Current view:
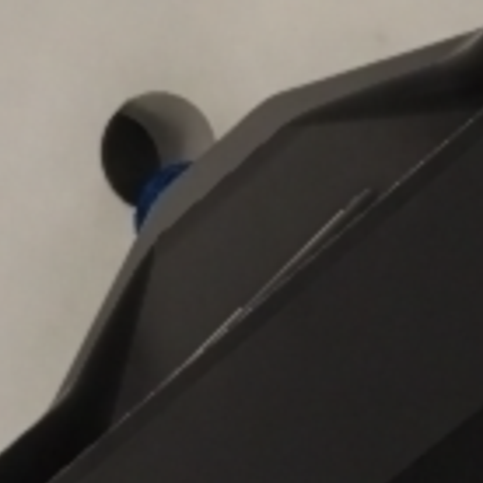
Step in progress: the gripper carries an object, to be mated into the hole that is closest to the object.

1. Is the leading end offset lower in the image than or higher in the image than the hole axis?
lower

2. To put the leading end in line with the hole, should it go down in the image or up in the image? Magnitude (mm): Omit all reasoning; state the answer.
up, 5 mm

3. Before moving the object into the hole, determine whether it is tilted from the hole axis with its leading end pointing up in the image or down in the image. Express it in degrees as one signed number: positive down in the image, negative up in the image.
-8

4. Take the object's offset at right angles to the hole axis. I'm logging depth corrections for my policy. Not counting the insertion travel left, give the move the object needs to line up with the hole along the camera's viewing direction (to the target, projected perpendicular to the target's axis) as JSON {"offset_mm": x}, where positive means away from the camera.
{"offset_mm": 1}

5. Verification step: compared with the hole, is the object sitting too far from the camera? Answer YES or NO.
NO
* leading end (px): (186,218)
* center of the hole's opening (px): (160,152)
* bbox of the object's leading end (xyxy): [131, 161, 240, 274]
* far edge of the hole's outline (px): (216,140)
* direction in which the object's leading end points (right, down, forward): [-0.31, -0.01, 0.95]
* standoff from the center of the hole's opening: 7 mm
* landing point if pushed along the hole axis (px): (157,223)
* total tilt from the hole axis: 9°
